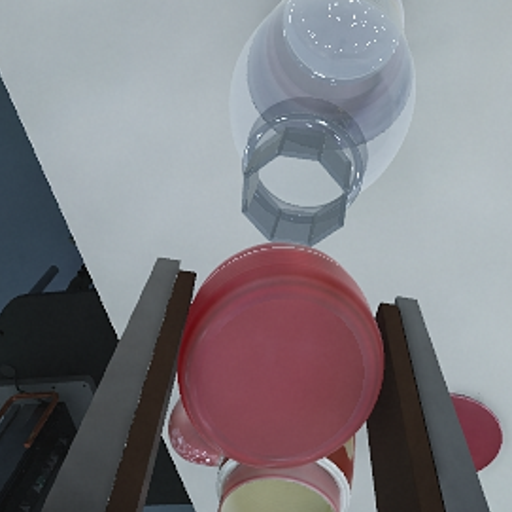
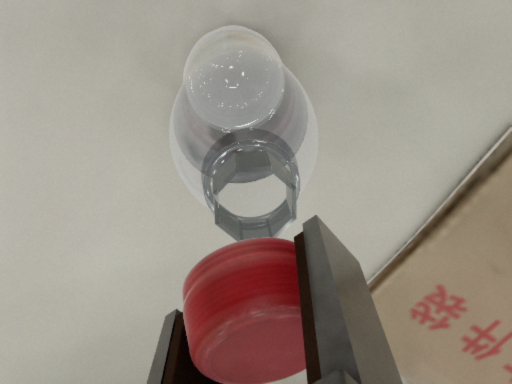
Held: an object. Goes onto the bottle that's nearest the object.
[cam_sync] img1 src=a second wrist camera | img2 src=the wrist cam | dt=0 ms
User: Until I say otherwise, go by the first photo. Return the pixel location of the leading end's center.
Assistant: [278, 329]
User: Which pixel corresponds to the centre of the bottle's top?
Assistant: [294, 200]
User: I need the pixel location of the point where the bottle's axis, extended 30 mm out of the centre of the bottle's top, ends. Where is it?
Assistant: [273, 277]
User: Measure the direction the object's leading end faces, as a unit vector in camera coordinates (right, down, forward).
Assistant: [-0.14, -0.08, 0.99]
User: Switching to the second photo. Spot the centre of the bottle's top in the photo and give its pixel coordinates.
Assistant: [255, 205]
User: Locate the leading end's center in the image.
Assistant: [251, 282]
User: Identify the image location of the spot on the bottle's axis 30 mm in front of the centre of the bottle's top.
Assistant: [263, 255]
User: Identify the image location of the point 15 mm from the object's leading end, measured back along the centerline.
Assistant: [264, 340]
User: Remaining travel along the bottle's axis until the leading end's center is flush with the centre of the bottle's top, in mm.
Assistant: 41 mm
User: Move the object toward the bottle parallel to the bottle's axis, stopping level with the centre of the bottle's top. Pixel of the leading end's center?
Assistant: [242, 208]
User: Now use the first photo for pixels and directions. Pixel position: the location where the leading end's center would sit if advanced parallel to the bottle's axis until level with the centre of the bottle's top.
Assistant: [306, 211]
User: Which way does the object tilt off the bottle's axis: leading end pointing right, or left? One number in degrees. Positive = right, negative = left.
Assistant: -7
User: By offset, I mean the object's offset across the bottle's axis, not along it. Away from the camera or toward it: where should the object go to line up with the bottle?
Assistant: Toward it
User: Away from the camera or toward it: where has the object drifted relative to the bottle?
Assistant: Away from it
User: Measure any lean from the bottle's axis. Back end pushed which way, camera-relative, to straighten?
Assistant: Away from the camera.
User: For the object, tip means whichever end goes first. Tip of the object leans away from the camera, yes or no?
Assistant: Yes
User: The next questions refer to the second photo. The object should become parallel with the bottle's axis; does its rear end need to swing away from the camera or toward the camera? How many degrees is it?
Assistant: Toward, 22°
